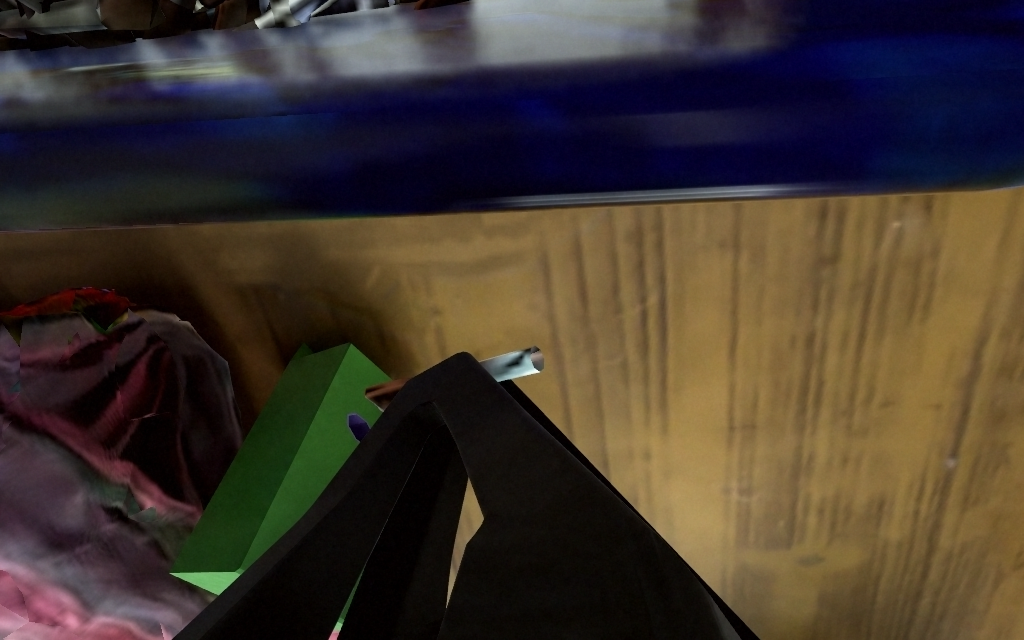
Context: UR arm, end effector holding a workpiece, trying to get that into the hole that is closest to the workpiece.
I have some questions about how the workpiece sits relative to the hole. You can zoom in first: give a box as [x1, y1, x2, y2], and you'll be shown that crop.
[280, 340, 410, 470]
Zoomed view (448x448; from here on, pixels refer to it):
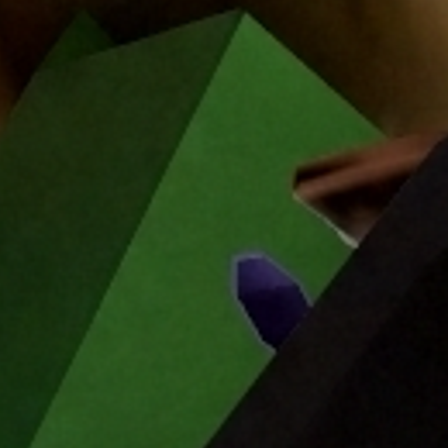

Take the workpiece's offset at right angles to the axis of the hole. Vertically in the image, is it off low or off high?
High

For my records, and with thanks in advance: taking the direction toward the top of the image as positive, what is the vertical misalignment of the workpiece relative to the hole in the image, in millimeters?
+5.5 mm

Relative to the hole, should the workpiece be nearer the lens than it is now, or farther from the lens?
Farther

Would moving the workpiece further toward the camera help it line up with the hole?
No

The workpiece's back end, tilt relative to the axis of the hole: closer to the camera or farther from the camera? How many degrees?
0.6 degrees farther

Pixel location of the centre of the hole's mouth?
(280, 311)

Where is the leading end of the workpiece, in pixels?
(313, 215)

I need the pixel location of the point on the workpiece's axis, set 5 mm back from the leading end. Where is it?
(371, 200)

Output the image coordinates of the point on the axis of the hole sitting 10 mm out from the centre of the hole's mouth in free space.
(390, 289)

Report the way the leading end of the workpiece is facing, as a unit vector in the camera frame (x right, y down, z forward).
[-0.83, 0.25, 0.50]

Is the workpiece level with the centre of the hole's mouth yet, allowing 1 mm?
No

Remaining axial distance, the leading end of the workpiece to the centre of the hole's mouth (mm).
7.7 mm

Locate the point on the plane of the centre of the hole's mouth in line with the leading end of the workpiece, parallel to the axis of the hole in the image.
(229, 234)
